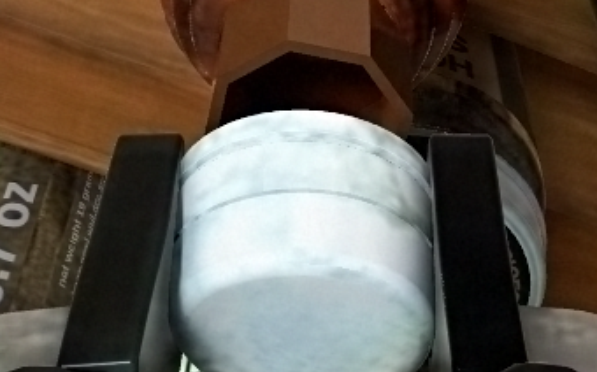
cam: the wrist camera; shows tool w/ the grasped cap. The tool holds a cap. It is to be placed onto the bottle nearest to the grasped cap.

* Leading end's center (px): (306, 195)
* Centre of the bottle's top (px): (307, 130)
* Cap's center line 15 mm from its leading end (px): (302, 306)
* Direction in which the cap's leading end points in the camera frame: [-0.02, -0.69, 0.73]
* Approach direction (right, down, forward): [-0.02, -0.51, 0.86]
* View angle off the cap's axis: 50.2 degrees
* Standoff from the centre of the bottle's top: 7 mm
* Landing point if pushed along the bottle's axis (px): (307, 158)
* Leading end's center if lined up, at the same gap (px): (305, 166)

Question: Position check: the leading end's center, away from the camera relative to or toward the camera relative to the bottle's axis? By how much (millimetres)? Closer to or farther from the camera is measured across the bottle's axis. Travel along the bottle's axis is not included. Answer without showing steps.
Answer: 4 mm away

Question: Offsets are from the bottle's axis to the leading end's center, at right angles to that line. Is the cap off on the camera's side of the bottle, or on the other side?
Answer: the other side

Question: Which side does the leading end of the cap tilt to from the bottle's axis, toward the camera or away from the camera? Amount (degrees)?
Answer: 12.7 degrees toward

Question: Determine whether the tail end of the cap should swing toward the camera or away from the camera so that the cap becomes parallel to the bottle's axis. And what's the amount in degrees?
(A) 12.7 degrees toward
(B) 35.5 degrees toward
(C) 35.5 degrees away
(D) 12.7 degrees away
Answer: A
